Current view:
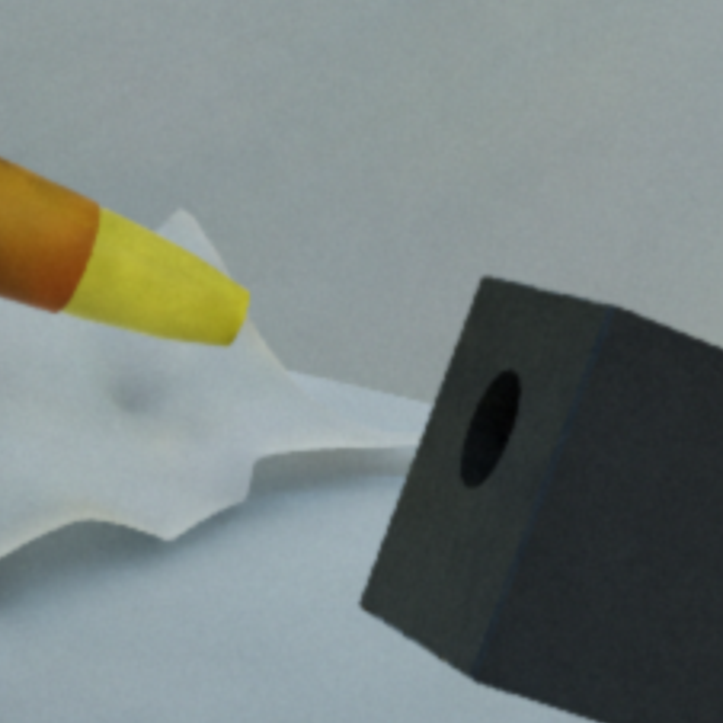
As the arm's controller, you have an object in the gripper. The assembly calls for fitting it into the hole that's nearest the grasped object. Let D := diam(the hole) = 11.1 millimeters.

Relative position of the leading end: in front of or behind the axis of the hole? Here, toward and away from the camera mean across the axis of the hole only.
Behind
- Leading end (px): [242, 320]
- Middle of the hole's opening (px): [490, 428]
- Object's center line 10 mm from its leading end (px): [131, 279]
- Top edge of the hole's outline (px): [512, 369]
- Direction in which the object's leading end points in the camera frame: [0.84, 0.32, 0.43]
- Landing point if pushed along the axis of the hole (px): [484, 412]
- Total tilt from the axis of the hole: 0.2°
